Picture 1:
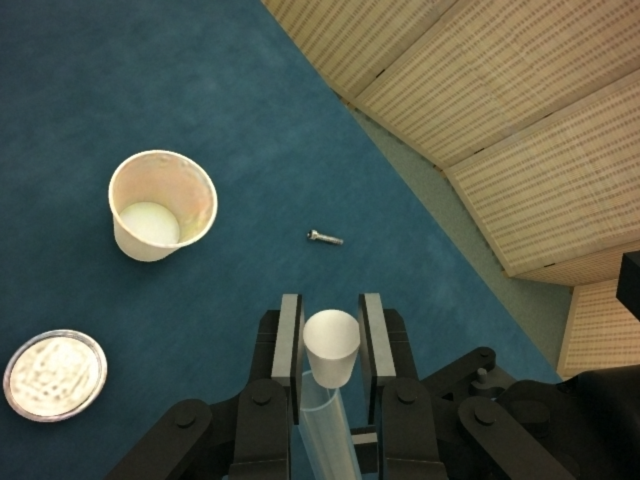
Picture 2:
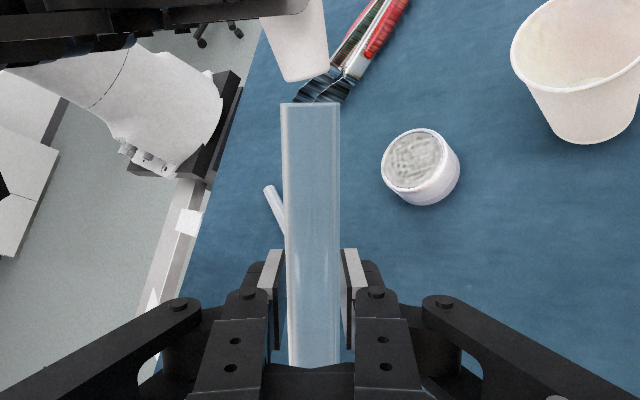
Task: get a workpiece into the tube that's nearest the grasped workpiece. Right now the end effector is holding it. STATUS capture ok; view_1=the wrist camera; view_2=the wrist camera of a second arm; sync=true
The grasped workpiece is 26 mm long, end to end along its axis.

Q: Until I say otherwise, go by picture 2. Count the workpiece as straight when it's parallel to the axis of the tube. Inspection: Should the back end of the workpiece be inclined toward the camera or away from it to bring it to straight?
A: The back end should be inclined 11° away from the camera.

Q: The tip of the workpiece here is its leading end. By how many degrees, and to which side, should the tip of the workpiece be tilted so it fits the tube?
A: 14° to the left

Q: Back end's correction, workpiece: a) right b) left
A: a

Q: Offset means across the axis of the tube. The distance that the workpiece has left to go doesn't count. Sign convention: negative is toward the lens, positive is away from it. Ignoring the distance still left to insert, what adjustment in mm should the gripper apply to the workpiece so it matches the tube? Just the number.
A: 9.4

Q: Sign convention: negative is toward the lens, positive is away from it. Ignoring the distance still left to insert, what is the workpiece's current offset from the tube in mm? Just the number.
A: -9.4

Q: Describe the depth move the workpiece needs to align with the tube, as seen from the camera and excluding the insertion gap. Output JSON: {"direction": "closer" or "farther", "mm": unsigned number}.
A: {"direction": "farther", "mm": 9.4}
